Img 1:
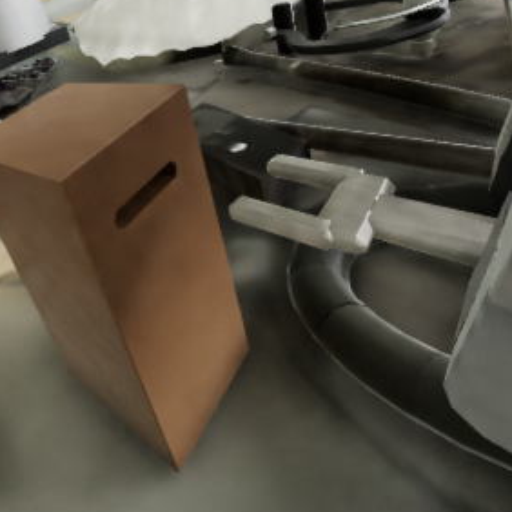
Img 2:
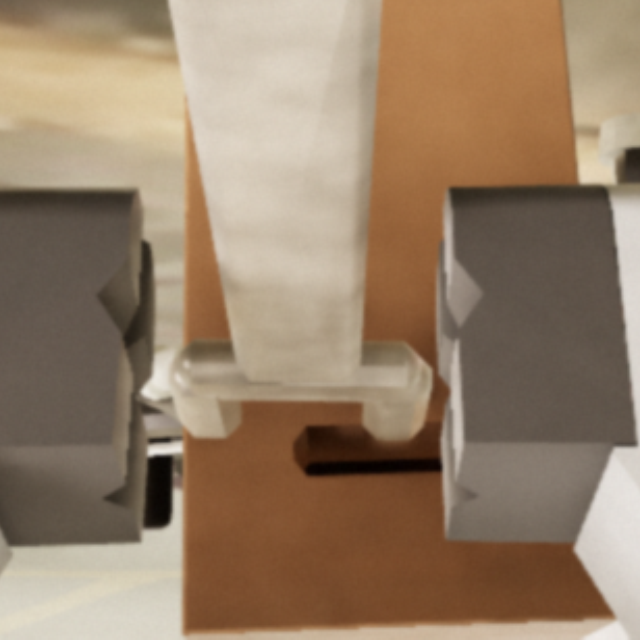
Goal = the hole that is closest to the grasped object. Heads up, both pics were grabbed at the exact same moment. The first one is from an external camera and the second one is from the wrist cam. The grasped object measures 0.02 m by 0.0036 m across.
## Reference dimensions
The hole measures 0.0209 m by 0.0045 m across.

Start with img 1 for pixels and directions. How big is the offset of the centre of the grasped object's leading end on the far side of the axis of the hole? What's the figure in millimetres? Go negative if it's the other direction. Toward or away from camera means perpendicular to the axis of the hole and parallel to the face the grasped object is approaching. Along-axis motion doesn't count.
+6.6
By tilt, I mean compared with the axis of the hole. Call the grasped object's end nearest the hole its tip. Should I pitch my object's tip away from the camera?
Yes.
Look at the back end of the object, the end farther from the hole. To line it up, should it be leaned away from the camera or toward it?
Toward it
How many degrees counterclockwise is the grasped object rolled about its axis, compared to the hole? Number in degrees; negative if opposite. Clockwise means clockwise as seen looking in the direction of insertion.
-2.7
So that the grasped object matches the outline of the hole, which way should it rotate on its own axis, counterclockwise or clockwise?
counterclockwise
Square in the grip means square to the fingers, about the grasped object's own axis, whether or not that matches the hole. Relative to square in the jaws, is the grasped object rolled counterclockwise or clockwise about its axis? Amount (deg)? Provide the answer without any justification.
clockwise, 1.1°
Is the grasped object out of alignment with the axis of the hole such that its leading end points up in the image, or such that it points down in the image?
up
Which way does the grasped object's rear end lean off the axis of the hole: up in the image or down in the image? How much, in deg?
down, 2.4°
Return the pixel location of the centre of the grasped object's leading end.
(252, 183)
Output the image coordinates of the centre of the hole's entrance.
(148, 193)
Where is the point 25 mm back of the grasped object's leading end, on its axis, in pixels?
(431, 228)
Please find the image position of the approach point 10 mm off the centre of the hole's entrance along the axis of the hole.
(189, 204)
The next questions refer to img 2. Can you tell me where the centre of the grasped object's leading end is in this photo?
(302, 420)
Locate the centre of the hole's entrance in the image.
(405, 447)
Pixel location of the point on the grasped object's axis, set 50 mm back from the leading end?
(289, 216)
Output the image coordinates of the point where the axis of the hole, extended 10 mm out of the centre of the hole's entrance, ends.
(409, 428)
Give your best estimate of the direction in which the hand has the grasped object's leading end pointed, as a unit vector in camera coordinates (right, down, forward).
[-0.01, 0.47, 0.88]
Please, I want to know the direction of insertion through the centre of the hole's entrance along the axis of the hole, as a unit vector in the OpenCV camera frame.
[0.00, 0.42, 0.91]
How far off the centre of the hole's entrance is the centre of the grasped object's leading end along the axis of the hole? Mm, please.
17.9 mm
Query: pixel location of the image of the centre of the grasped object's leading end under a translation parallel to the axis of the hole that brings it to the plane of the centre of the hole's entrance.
(306, 455)
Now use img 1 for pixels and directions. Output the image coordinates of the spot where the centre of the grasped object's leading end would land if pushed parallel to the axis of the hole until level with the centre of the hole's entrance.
(172, 167)
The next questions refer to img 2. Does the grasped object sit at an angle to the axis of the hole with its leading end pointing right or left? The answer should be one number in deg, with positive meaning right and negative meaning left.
-0.3
